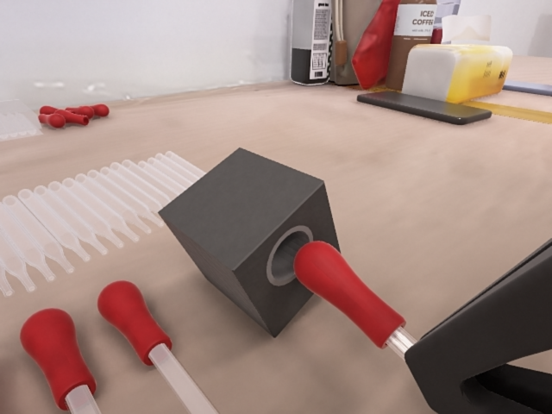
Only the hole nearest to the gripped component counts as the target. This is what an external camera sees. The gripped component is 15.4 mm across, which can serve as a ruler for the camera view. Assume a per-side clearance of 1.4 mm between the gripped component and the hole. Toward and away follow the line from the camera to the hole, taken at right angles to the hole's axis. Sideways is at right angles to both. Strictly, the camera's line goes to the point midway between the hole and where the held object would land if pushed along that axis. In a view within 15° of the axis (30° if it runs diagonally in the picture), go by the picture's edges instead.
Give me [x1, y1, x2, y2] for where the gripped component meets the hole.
[190, 144, 460, 414]
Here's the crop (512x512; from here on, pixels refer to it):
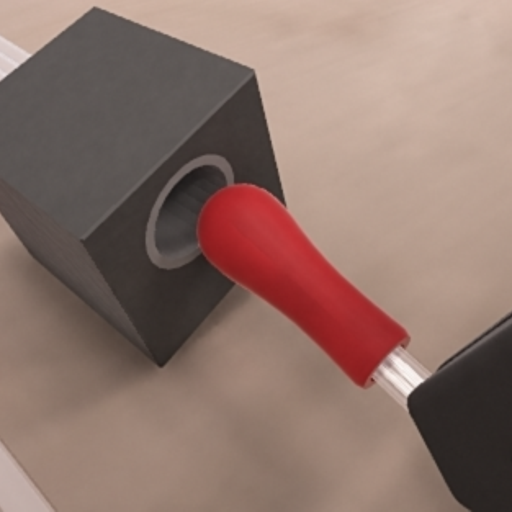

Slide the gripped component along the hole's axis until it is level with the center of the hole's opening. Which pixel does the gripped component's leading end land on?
(206, 198)

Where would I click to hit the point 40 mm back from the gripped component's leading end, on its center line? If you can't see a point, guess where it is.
(401, 376)

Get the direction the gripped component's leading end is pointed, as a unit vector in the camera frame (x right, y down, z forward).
[-0.61, -0.53, 0.58]

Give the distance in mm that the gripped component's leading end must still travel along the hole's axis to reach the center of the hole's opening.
1.4 mm

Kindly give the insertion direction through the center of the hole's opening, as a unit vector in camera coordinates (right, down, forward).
[-0.69, -0.35, 0.63]

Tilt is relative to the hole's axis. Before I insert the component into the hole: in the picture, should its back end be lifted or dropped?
Lifted

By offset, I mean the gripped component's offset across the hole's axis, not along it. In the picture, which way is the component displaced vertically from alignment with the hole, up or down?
Up

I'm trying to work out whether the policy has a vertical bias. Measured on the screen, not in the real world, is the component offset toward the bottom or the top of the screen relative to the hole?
Top

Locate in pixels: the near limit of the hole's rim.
(165, 197)

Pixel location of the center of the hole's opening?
(192, 212)

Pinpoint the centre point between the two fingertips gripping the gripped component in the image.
(448, 429)

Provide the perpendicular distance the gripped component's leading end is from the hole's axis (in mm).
3.8 mm
